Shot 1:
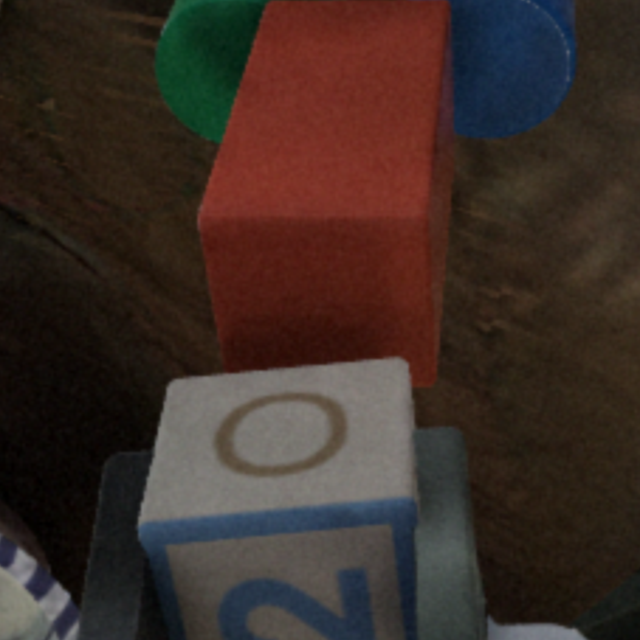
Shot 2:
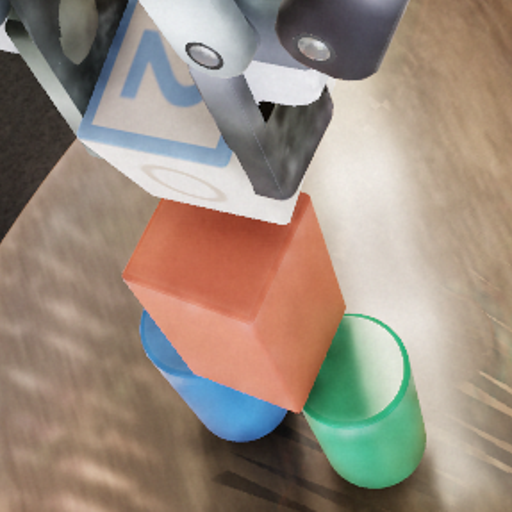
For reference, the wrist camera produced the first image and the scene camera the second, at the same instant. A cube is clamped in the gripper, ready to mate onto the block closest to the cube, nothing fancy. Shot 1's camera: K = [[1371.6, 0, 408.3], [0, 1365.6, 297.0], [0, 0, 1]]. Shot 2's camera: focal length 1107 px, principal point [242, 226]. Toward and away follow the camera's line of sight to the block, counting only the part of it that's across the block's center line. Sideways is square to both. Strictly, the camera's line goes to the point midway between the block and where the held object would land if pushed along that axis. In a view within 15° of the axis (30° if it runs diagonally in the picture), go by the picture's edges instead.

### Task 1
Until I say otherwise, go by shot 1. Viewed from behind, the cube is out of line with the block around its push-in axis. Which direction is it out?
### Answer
Counterclockwise

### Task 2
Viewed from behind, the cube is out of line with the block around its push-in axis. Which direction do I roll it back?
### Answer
Clockwise

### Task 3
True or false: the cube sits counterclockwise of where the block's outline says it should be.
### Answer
True.

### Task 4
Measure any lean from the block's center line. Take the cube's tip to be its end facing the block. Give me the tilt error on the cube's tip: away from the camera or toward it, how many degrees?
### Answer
Away from the camera, 12°

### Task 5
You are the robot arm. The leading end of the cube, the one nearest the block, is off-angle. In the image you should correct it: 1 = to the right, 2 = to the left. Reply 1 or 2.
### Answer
1

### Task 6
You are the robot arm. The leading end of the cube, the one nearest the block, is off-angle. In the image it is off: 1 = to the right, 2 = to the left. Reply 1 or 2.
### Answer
2

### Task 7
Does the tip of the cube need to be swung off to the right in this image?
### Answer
Yes.

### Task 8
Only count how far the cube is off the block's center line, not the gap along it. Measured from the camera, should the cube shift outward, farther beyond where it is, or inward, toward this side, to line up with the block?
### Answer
Inward
